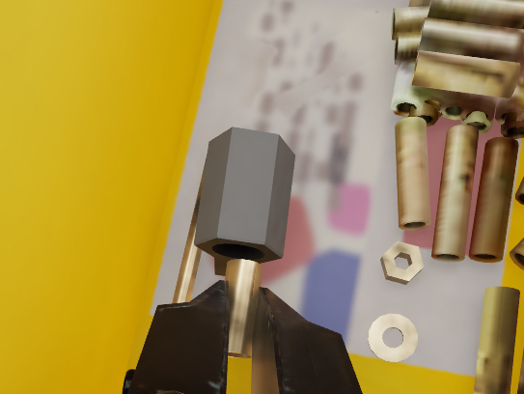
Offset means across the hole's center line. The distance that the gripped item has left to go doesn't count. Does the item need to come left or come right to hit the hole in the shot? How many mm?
Left, 1.9 mm

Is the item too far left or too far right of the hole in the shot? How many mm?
Right, 1.9 mm

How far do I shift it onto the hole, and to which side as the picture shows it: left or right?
1.9 mm to the left

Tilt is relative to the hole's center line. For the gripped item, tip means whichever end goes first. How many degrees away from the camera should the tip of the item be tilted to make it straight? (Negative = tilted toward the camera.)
-4.0°
